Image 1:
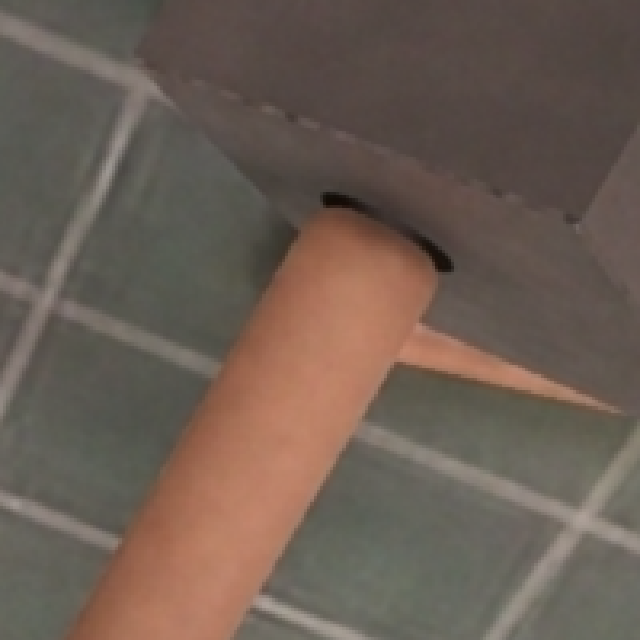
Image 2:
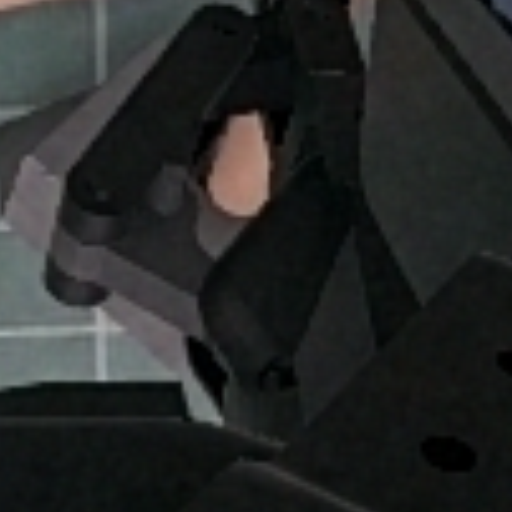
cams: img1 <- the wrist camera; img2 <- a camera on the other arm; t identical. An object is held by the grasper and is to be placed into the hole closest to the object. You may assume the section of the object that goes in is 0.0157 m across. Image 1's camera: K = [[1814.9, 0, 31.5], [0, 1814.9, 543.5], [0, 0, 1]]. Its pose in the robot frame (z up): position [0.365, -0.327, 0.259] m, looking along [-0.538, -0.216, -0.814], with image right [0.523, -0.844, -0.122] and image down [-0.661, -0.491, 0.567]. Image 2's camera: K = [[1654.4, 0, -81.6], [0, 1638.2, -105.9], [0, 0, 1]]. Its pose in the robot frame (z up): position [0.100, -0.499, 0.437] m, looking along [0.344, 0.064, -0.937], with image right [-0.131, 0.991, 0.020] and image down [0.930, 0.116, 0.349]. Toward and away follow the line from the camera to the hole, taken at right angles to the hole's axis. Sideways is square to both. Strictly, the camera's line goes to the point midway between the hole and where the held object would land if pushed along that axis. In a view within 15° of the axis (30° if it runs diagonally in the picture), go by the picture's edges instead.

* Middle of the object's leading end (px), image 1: [385, 231]
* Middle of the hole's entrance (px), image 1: [387, 233]
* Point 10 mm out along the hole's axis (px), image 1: [340, 310]
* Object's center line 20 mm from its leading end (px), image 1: [290, 394]
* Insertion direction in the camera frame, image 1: [0.51, -0.86, -0.03]
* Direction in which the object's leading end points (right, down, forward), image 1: [0.49, -0.86, -0.11]
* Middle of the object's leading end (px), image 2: [236, 193]
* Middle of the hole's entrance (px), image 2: [224, 171]
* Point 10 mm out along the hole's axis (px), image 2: [235, 153]
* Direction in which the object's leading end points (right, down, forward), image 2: [-0.10, 0.67, 0.74]
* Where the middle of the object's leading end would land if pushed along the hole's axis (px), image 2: [235, 196]
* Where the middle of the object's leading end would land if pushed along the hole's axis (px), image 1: [392, 219]
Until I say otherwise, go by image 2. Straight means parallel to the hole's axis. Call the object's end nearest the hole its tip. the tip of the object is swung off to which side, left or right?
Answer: right
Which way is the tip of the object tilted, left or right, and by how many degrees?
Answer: Right, 4 degrees
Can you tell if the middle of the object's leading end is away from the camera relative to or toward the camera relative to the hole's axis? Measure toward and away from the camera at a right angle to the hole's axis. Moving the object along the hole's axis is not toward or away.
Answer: Toward
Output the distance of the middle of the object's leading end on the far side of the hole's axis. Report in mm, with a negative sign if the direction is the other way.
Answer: -4.8
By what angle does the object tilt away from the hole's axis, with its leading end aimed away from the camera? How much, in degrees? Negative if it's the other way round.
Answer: -3
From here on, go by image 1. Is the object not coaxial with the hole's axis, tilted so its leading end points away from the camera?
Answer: No
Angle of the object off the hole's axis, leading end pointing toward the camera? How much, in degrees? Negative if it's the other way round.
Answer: 5
